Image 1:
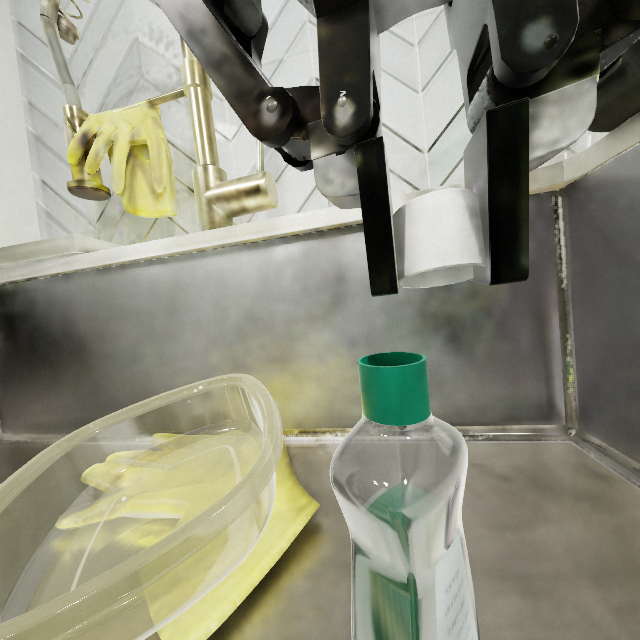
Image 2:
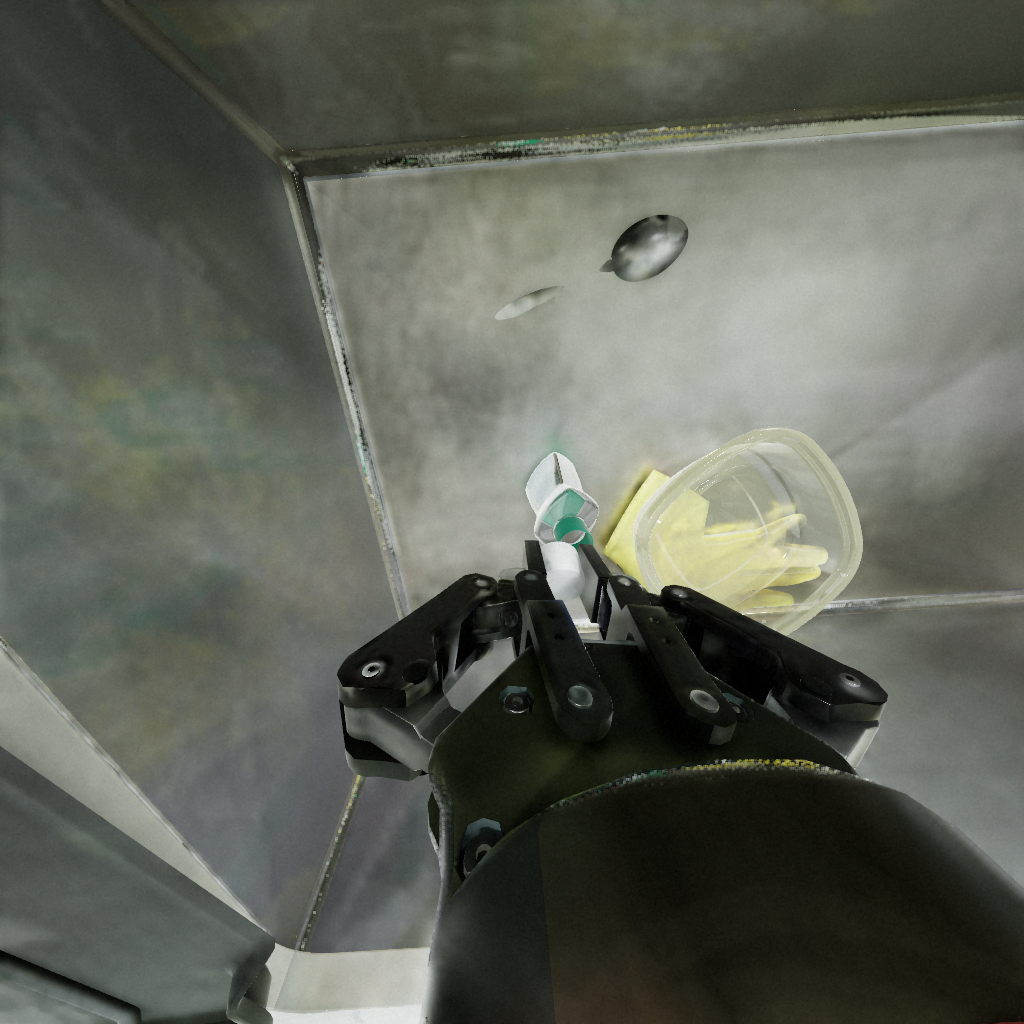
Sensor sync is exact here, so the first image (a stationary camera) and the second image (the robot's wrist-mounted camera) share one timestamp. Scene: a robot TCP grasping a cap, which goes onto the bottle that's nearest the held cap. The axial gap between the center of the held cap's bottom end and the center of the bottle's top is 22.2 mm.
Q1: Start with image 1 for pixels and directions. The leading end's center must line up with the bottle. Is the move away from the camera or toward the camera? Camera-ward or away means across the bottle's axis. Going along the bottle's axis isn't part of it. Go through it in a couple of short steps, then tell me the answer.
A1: Image 1: leading end at [440, 278], bottle at [390, 358]
Image 2: leading end at [555, 559], bottle at [575, 544]
Let g be the gap along the axis, d the offset away from image 1's camera, and s the offset to the right in image 1
s ≈ 15.2 mm
In image 1 it looks 20.6 mm out along the axis: 0.97 g + 0.22 d - 0.02 s = 20.6
In image 2 it looks 3.3 mm out along the axis: 0.53 g + 0.75 d - 0.41 s = 3.3
Solving: g = 22.2 mm, d = -3.0 mm
So: away

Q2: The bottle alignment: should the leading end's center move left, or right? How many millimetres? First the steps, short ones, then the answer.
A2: Leading end at [440, 278], bottle at [390, 358]
Gap along the axis ≈ 22.2 mm
Pushed straight on, it lands at [446, 359]
Its miss has a component of 56.1 px right
Scale that way ≈ 3.69 px/mm
Offset = 56.1 / 3.69 = 15.2 mm
So: 15.2 mm left

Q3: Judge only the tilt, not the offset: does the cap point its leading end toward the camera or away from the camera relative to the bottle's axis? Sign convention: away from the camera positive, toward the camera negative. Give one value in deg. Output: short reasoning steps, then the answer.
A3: If it were straight, the cap would be seen about 93° from end-on
It's seen about 102° from end-on
Its back end leans 102 - 93 = 9° away from the camera, so its leading end points toward the camera
So: -9

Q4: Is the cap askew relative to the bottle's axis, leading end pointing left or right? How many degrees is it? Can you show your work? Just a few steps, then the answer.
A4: Leading end at [440, 278]
10 mm back along its center line: [435, 242]
If it were straight, that would be at [436, 240]
The difference has a component of 0.8 px left
At about 4.11 px/mm, that's 0.8 / 4.11 = 0.2 mm
Its back end leans asin(0.2 / 10) = 1° that way, so its leading end points right
So: 1° right
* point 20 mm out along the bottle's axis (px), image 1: [384, 293]
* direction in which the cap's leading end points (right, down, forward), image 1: [0.07, 0.99, -0.11]
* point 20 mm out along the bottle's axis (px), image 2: [583, 563]
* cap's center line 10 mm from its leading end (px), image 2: [558, 573]
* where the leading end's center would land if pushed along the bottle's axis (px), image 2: [549, 538]

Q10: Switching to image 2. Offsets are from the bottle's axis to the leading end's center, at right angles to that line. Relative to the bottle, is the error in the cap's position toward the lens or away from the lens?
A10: Toward the lens
